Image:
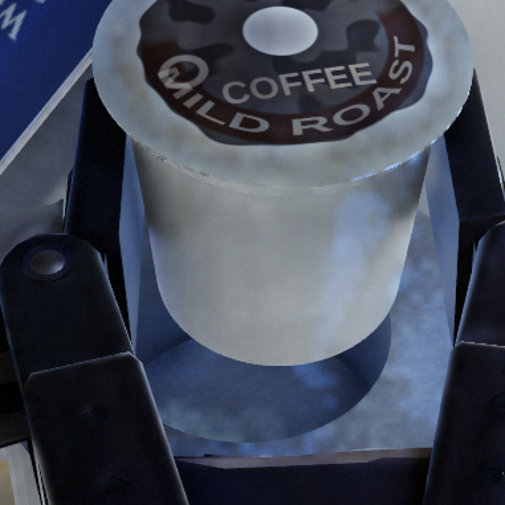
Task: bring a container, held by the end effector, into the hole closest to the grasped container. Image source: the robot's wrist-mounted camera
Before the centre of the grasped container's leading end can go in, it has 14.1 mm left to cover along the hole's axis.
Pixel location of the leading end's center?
[278, 271]
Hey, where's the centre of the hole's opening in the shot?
[246, 323]
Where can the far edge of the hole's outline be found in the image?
[248, 221]
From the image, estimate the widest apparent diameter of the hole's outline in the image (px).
291 px
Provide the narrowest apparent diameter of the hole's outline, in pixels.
220 px
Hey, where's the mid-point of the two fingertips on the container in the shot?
[283, 117]
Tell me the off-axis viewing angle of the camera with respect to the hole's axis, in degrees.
42°
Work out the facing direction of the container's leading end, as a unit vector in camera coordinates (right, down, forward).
[-0.02, 0.72, 0.69]
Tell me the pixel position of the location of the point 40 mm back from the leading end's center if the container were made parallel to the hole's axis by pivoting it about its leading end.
[282, 66]
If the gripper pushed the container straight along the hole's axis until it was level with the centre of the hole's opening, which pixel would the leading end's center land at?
[276, 332]
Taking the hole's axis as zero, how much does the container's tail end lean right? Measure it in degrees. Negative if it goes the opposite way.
0
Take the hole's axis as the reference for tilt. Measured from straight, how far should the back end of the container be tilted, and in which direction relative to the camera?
3°, away from the camera
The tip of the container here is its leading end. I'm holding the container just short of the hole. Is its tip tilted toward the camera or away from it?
Away from the camera.
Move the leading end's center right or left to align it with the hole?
Left
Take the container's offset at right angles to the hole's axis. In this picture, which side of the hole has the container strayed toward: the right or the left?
It has strayed toward the right.
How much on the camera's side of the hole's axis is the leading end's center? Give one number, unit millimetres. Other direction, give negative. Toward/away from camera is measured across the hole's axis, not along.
1.8
